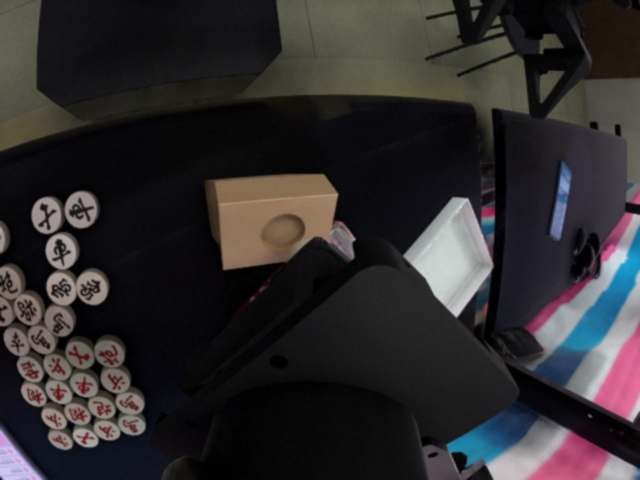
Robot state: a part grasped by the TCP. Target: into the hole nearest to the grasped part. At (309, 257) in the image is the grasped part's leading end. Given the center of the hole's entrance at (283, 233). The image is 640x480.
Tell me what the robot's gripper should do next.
Swing the part's tail end 7° right and 10° to the far side, pivoting on its leading end. Shift the part 8.2 mm left. Then slide it straight in.
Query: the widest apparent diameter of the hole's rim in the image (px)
47
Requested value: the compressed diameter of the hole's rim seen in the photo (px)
35
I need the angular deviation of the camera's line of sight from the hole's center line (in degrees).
42
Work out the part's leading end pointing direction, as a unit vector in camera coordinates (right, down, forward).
[-0.18, -0.55, 0.81]
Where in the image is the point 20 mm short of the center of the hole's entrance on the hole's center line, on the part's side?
(292, 255)
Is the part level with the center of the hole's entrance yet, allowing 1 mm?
no
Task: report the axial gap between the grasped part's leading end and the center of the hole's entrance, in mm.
26.4
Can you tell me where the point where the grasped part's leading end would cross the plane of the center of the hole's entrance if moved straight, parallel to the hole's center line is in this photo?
(295, 227)
